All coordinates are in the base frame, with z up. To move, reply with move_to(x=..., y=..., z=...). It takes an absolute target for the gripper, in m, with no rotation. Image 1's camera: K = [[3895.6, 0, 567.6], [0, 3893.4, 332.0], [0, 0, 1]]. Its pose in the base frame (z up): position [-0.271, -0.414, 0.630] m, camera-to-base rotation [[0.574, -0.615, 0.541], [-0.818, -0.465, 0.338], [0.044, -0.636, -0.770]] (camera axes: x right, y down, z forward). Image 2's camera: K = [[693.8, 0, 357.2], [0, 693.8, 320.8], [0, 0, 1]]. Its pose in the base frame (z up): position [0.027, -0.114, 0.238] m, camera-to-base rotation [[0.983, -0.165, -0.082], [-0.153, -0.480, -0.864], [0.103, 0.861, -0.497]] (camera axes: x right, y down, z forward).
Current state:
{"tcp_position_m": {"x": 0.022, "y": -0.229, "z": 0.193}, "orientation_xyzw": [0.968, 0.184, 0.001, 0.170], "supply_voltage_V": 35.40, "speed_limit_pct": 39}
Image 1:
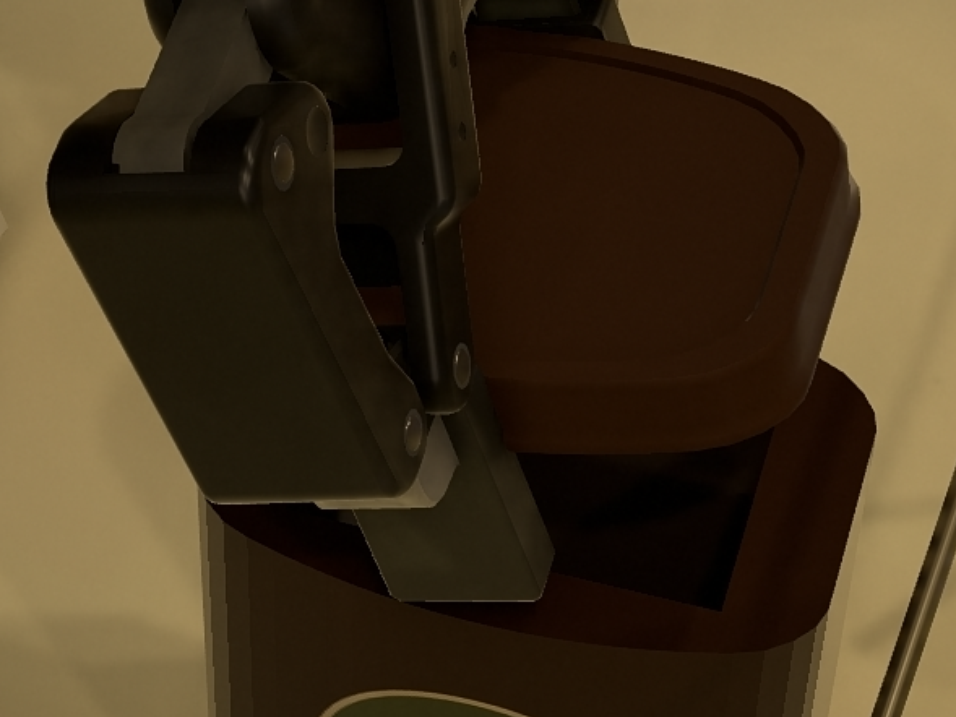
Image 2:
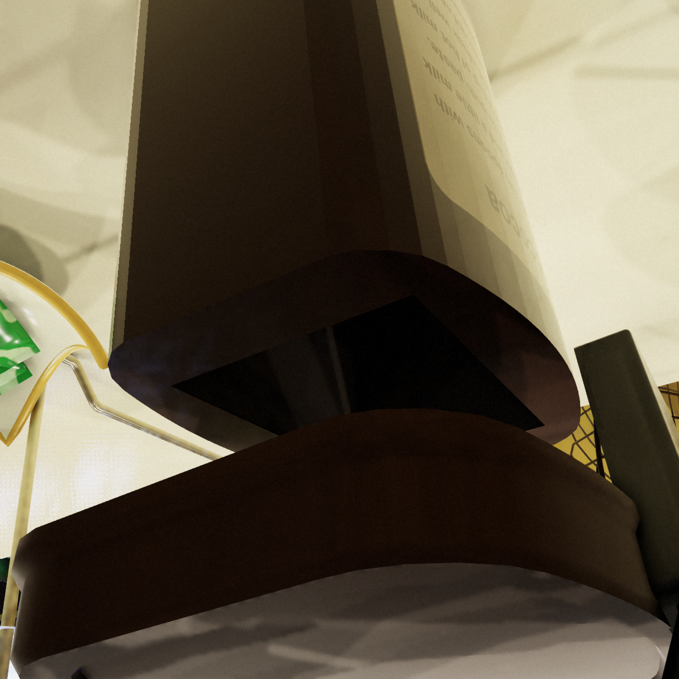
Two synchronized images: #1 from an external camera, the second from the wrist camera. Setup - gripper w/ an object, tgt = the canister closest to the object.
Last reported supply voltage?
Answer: 35.40 V

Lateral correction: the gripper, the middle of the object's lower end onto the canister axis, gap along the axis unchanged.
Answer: move_to(x=0.022, y=-0.240, z=0.193)
